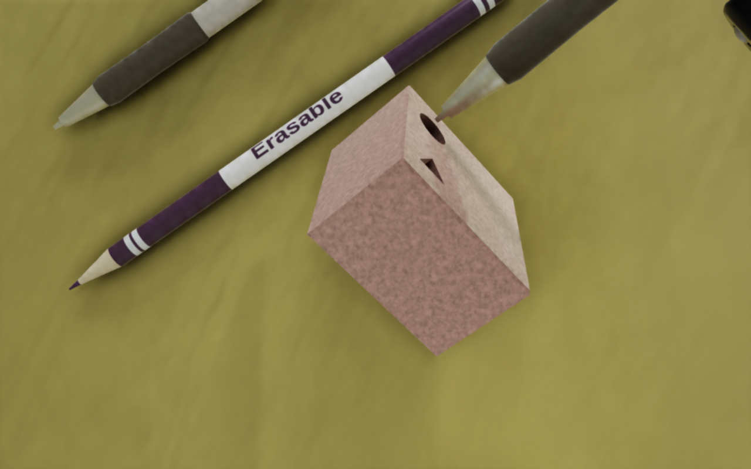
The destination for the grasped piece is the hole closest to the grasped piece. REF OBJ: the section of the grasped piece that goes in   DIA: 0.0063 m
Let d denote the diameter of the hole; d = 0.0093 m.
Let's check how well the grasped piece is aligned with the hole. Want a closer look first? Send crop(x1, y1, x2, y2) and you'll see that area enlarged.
crop(400, 0, 580, 180)
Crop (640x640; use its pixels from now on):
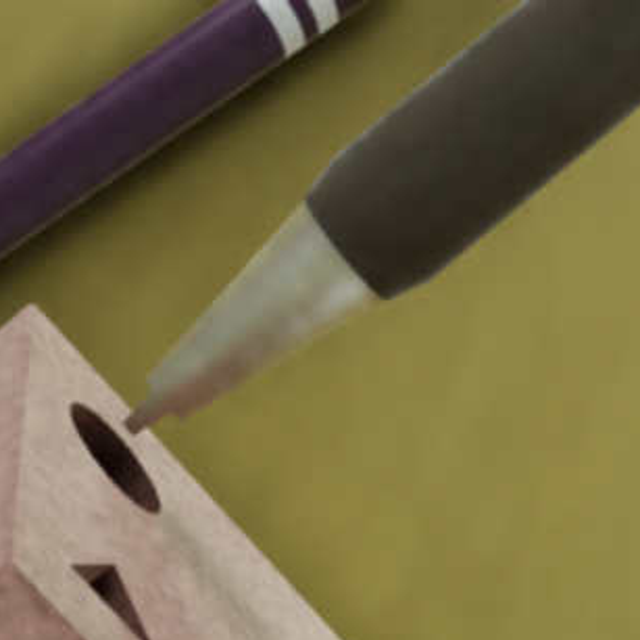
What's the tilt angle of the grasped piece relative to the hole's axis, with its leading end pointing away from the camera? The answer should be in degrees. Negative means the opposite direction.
-0.5
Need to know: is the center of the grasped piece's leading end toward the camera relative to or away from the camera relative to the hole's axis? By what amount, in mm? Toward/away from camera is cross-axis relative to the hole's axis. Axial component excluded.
2 mm away
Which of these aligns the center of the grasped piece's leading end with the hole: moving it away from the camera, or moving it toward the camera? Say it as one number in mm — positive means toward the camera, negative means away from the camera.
2
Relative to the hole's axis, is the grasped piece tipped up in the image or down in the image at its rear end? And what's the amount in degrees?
0.9° up
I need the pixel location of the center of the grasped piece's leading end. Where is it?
[128, 428]
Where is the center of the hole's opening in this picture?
[115, 458]
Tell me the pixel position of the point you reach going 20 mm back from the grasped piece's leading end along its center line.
[362, 233]
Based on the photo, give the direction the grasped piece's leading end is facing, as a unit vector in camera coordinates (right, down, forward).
[-0.73, 0.58, 0.37]
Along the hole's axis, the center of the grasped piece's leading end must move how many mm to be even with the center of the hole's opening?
2 mm
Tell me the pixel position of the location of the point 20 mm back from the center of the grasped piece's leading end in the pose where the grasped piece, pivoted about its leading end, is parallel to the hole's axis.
[365, 237]
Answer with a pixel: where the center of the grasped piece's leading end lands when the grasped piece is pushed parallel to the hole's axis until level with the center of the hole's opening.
[111, 443]
